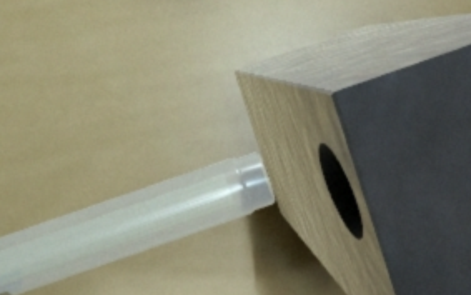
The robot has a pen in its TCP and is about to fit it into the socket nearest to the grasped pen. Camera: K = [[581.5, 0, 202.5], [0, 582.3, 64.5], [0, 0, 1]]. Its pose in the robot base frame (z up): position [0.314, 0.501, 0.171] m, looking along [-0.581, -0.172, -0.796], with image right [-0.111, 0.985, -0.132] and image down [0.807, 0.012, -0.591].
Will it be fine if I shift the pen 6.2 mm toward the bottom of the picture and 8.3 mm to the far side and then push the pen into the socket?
Not yet. That move goes the wrong way. Tilt the pen's back end 2 degrees to the near side, pivoting on its leading end. Shift the pen 6.2 mm toward the bottom of the picture and 8.3 mm to the near side. Then guide it straight in.
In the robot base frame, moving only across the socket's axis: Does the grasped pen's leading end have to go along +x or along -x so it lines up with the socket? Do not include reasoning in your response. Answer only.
+x
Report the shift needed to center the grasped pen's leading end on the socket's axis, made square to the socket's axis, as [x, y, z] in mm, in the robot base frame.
[8.2, 3.6, 5.2]
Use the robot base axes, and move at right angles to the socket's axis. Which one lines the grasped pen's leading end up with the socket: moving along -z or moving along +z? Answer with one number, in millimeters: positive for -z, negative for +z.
-5.2
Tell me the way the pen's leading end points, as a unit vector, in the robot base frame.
[-0.38, 0.92, 0.03]
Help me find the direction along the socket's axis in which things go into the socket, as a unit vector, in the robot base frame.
[-0.41, 0.91, 0.00]
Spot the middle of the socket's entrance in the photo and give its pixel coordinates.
[339, 190]
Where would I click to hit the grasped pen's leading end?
[266, 176]
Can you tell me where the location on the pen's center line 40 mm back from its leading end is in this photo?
[51, 251]
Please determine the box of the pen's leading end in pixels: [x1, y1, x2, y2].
[257, 151, 275, 202]
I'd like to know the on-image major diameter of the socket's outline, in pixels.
104 px
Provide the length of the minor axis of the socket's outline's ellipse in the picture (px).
22 px
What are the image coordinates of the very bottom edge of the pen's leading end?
[275, 203]
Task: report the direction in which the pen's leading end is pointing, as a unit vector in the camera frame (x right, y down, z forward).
[0.95, -0.32, 0.04]
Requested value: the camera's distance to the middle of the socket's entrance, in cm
10.0 cm
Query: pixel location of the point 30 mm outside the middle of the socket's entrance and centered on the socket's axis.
[165, 253]
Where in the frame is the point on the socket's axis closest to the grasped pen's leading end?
[285, 210]
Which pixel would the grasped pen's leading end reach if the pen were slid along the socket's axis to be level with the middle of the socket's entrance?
[315, 159]
